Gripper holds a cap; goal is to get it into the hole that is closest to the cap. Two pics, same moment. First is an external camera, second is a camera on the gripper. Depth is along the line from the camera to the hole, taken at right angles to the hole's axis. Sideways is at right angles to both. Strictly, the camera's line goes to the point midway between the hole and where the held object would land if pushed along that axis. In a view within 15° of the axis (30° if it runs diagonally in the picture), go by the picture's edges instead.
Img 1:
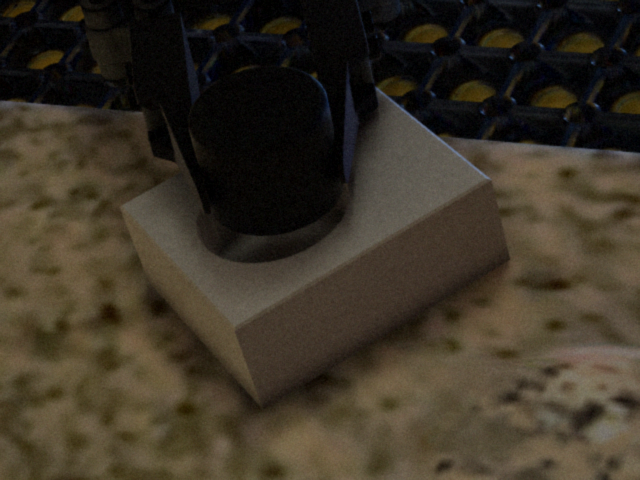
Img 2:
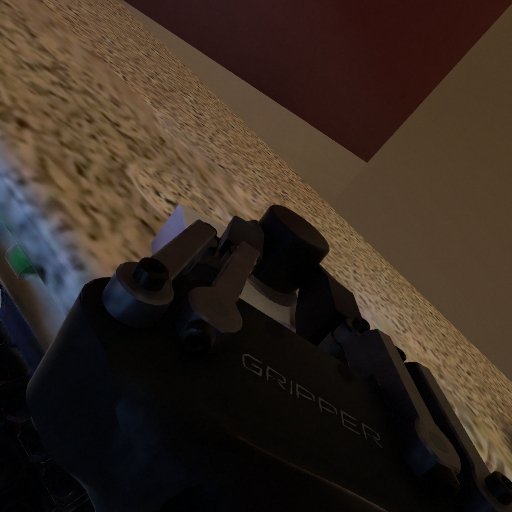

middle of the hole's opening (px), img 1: (272, 208)
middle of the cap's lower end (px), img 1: (276, 190)
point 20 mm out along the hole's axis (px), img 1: (250, 141)
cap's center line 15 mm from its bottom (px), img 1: (264, 138)
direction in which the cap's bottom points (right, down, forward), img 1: [0.17, 0.74, 0.65]
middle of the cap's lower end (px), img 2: (268, 268)
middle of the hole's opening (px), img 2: (266, 276)
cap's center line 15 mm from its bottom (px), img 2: (288, 242)
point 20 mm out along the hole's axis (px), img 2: (295, 243)
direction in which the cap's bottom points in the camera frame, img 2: [-0.56, 0.74, 0.37]
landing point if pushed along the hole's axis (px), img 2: (262, 274)
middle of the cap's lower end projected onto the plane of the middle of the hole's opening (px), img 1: (280, 202)
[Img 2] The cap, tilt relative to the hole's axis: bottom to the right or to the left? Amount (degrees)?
3.6° right
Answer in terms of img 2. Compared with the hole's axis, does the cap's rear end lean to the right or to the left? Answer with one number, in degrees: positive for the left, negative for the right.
3.6
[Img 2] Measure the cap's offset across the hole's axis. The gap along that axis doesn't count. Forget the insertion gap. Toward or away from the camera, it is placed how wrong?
Too much toward the camera
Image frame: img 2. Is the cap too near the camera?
Yes
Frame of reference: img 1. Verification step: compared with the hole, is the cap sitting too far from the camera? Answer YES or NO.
YES
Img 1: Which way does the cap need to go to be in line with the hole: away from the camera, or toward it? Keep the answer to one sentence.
It needs to go toward the camera.
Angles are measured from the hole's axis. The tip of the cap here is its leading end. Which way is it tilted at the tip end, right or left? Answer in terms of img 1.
left
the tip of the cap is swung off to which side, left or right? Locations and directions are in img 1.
left
